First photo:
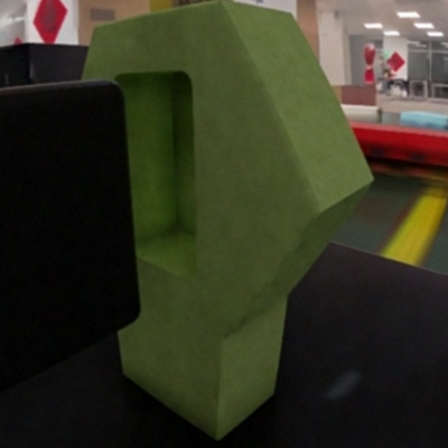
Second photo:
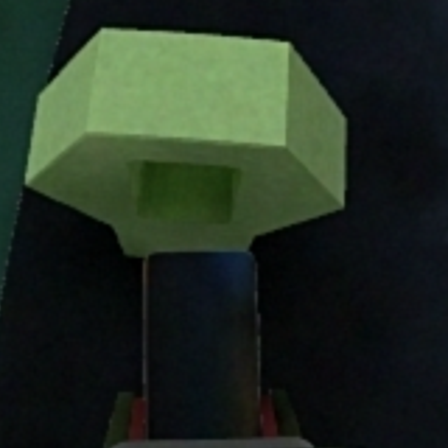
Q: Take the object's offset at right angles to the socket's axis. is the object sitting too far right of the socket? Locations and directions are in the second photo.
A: yes

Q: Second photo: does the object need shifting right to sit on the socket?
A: no

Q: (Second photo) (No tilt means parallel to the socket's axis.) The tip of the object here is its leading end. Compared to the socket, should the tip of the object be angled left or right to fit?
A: Right.
